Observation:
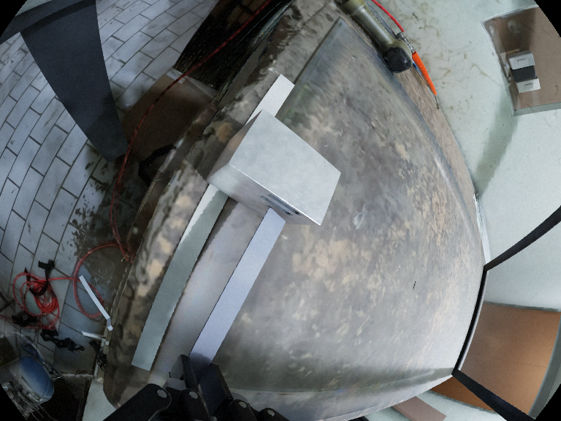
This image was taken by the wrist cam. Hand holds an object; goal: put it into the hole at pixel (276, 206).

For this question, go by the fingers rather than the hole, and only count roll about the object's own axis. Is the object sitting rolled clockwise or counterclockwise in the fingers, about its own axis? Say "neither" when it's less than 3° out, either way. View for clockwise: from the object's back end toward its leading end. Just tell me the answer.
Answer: Clockwise
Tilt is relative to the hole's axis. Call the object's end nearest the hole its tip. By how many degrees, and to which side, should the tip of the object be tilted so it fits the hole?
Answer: 3° to the left
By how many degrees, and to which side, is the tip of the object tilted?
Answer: 3° to the right
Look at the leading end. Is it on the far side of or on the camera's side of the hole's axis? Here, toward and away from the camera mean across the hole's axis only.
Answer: Far side
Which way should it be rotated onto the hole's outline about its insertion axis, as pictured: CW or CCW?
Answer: CCW
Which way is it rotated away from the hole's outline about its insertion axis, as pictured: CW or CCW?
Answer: CW
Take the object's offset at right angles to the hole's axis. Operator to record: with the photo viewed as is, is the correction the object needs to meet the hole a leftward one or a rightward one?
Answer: Leftward
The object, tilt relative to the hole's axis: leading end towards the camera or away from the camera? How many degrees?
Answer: Away, 5°
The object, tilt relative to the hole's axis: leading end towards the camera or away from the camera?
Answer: Away
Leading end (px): (277, 214)
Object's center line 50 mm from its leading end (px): (245, 274)
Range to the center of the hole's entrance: 16.1 cm
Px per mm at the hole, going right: 1.4
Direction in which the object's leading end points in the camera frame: [0.44, -0.82, 0.35]
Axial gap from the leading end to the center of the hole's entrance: 3 mm
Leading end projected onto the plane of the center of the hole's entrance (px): (279, 211)
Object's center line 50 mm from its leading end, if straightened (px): (248, 275)
